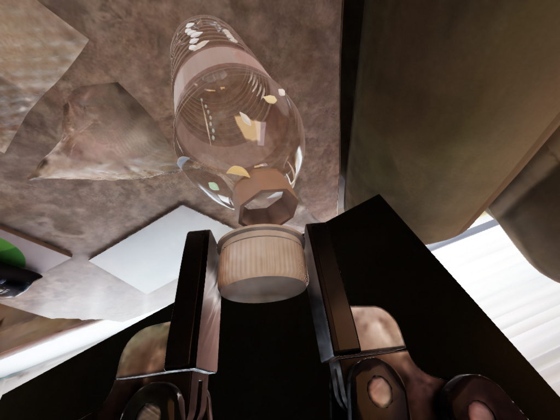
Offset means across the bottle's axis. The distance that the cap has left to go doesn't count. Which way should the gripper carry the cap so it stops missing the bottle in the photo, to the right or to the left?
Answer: It should carry it to the right.
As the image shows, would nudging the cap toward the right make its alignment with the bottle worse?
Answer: No
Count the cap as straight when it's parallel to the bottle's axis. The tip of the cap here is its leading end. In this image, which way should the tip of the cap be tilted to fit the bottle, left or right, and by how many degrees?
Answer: Left, 13 degrees
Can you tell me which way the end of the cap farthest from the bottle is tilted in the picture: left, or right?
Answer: Left
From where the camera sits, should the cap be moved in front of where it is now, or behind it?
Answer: in front
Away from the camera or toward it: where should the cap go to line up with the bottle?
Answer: Toward it
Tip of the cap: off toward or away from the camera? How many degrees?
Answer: Toward, 4°
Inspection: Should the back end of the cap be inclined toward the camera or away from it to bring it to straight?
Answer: The back end should be inclined 4° toward the camera.
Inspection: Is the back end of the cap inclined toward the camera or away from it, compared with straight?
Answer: The back end is inclined 4° away from the camera.
